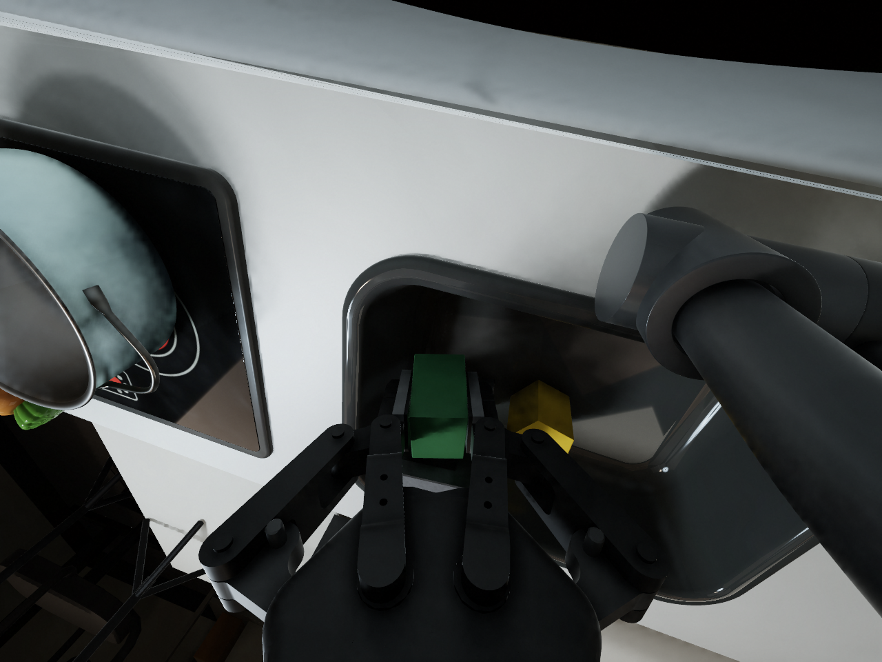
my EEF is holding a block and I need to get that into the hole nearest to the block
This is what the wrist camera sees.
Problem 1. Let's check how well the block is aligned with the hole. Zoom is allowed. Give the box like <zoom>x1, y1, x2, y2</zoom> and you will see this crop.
<zoom>370, 350, 540, 520</zoom>
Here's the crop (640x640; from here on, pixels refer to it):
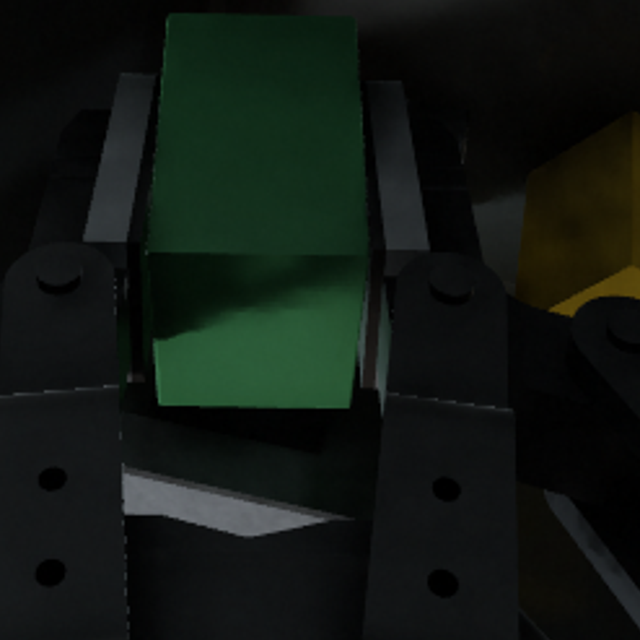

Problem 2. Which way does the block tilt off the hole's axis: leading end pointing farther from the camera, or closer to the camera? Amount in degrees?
12 deg farther

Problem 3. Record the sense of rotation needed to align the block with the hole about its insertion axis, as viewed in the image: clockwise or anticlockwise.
clockwise

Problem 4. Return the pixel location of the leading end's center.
(256, 282)

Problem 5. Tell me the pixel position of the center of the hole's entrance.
(254, 320)

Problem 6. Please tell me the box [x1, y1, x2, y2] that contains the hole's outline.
[120, 211, 370, 455]

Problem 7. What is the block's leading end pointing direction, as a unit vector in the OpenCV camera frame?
[-0.02, 0.74, 0.67]

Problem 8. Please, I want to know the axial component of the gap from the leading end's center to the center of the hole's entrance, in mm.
10.0

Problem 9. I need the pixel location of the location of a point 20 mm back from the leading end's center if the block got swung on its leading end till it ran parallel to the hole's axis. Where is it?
(259, 178)

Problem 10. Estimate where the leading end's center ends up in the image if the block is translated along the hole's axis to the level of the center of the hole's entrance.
(255, 330)

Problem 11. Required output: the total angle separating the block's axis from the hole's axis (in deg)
12
